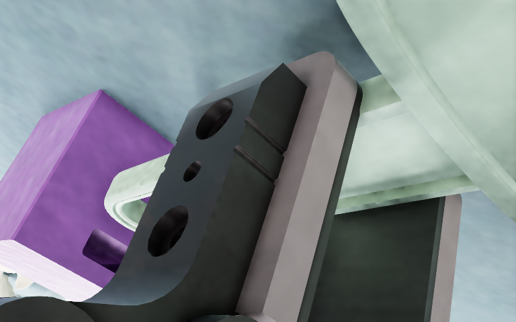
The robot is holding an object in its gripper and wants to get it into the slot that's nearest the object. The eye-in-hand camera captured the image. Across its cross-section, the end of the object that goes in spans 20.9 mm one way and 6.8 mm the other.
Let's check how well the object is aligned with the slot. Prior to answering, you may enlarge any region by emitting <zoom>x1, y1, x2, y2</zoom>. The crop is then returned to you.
<zoom>0, 30, 290, 320</zoom>
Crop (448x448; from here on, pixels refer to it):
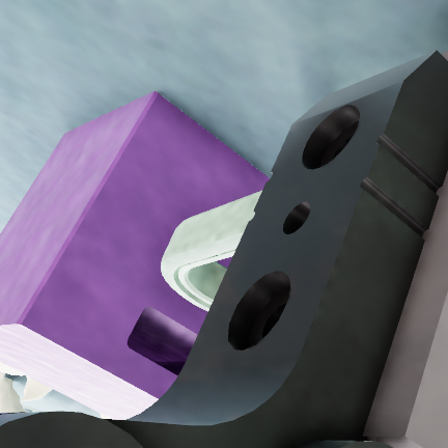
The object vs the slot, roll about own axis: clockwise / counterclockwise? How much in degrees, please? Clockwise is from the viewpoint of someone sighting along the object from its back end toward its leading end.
Counterclockwise, 1°
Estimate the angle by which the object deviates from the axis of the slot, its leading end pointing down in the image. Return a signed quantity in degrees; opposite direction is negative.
+5
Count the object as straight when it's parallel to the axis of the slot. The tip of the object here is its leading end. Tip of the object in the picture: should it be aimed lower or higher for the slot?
higher
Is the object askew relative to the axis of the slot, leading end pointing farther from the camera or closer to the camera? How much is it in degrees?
Closer, 4°
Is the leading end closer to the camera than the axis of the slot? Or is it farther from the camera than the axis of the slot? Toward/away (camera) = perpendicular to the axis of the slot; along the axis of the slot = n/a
Closer
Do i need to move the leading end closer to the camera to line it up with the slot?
No
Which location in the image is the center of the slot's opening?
(188, 355)
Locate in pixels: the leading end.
(196, 283)
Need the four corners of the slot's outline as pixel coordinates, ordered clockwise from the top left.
(146, 303), (246, 364), (228, 404), (124, 345)
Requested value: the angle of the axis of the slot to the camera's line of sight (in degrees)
29°
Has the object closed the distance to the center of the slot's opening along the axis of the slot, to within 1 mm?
No
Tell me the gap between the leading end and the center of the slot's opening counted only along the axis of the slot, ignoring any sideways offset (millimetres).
16.3 mm
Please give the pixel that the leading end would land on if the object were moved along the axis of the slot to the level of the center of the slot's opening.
(145, 289)
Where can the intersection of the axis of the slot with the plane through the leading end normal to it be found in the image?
(242, 355)
